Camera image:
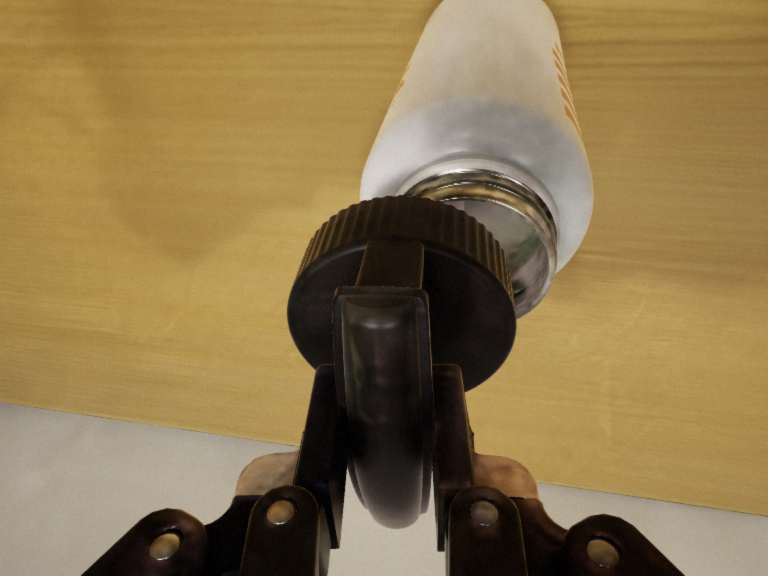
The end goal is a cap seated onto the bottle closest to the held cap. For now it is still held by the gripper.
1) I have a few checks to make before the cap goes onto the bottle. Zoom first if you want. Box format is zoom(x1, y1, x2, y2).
zoom(240, 70, 710, 540)
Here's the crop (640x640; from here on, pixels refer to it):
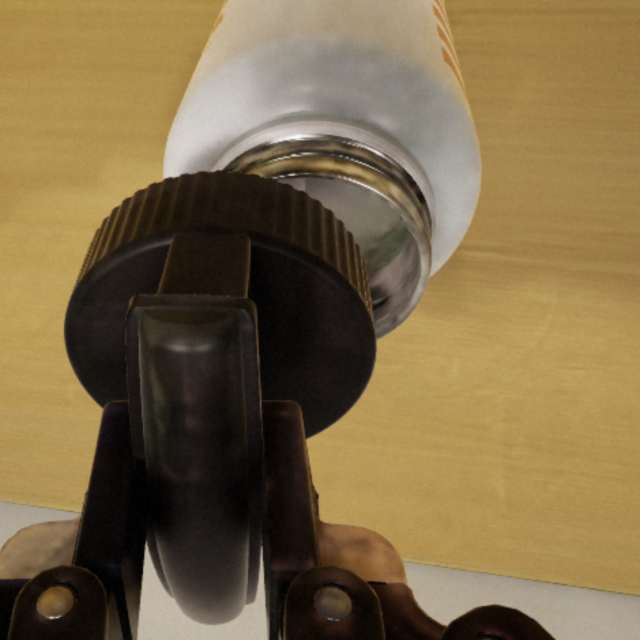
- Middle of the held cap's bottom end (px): (224, 291)
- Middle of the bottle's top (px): (308, 272)
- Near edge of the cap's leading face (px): (239, 169)
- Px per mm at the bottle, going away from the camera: 3.1
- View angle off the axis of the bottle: 38.5°
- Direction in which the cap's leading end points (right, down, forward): [0.10, -0.65, 0.76]
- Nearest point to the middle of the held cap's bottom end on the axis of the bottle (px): (304, 306)
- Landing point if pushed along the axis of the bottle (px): (232, 259)
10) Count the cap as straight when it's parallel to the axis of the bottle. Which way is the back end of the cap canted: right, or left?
It's canted right.
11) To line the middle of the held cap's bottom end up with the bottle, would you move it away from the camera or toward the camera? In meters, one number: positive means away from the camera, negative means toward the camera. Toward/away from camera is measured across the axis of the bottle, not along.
0.000
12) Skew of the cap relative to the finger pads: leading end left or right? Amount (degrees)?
Right, 4.4°
